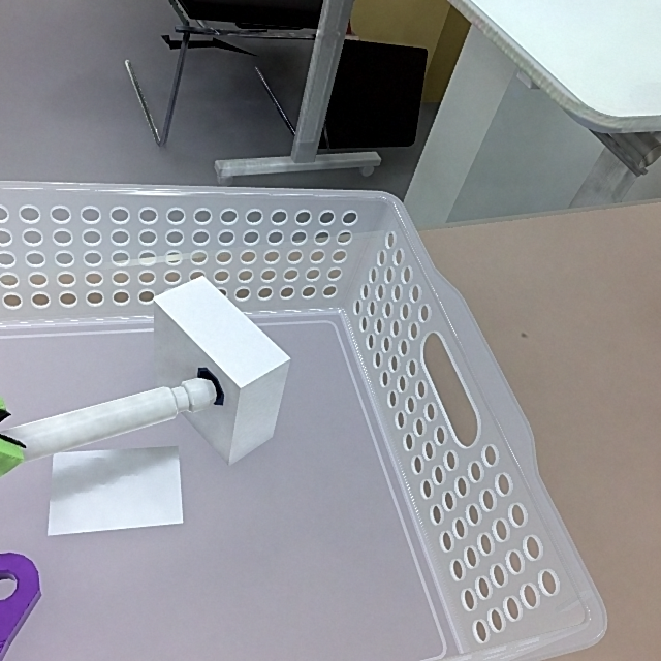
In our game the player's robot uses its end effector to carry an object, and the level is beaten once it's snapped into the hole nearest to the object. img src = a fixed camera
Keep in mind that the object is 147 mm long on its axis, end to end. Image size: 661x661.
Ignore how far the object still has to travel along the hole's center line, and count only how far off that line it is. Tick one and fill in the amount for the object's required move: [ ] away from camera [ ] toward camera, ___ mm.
Away from camera, 3 mm
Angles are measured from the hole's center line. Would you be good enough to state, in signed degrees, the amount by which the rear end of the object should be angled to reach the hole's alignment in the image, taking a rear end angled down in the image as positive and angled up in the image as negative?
+14°
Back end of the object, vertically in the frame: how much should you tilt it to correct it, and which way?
14°, down
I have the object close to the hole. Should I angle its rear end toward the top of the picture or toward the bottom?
Bottom
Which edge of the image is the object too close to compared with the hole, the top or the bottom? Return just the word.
bottom
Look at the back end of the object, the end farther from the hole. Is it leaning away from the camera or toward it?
Away
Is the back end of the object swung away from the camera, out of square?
Yes
